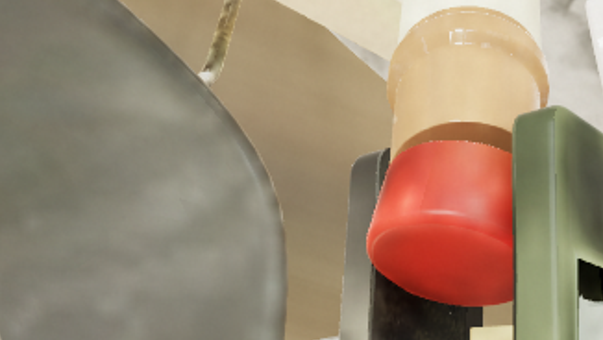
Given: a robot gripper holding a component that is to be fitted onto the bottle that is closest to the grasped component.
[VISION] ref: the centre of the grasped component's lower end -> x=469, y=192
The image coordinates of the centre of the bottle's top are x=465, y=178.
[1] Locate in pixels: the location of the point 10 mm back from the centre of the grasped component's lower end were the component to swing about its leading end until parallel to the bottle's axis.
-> x=469, y=246

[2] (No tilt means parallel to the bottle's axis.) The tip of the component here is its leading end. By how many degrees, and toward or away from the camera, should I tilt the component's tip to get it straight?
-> 10 degrees, away from the camera.

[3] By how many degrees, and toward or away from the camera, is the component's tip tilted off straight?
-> 10 degrees, toward the camera.

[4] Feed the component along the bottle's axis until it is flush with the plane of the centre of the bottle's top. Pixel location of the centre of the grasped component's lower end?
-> x=469, y=178

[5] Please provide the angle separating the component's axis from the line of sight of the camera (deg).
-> 57°

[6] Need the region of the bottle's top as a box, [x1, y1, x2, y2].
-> [389, 121, 542, 227]

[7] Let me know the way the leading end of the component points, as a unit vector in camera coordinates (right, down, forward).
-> [0.13, -0.81, 0.57]

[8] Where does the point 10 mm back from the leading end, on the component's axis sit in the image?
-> x=458, y=252

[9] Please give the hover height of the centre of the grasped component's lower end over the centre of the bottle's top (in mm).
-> 2.9 mm

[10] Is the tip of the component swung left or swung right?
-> It's swung right.

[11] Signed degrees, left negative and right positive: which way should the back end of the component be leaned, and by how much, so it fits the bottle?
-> +8°

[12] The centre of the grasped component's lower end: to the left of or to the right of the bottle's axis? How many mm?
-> Right, 0.5 mm
